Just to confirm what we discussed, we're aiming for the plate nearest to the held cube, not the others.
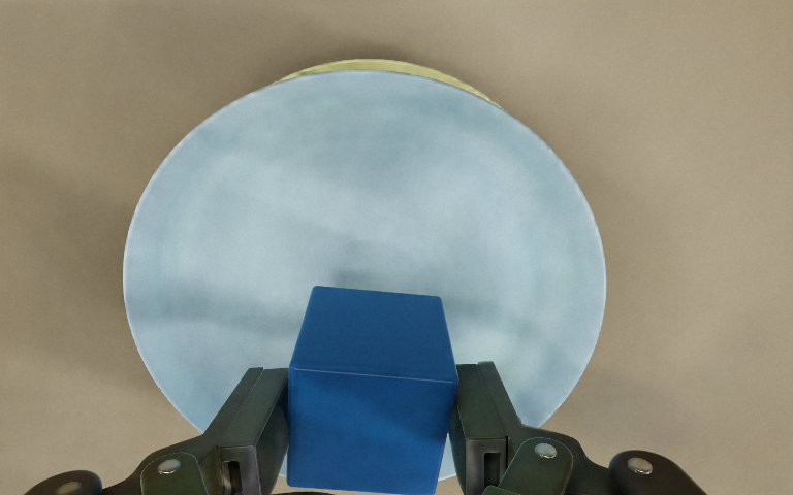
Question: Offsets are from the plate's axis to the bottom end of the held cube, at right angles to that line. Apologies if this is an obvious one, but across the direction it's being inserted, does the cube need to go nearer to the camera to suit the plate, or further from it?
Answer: nearer

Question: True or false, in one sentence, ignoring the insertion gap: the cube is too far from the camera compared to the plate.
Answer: True, it is too far from the camera.

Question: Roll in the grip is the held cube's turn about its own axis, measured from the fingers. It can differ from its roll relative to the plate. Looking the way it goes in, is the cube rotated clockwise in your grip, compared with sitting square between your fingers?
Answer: Yes

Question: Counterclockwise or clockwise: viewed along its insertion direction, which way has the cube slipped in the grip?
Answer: It has slipped clockwise in the grip.

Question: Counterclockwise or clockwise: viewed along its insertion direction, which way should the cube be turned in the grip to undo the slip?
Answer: It should be turned counterclockwise in the grip.

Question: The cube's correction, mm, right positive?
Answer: -2.1 mm
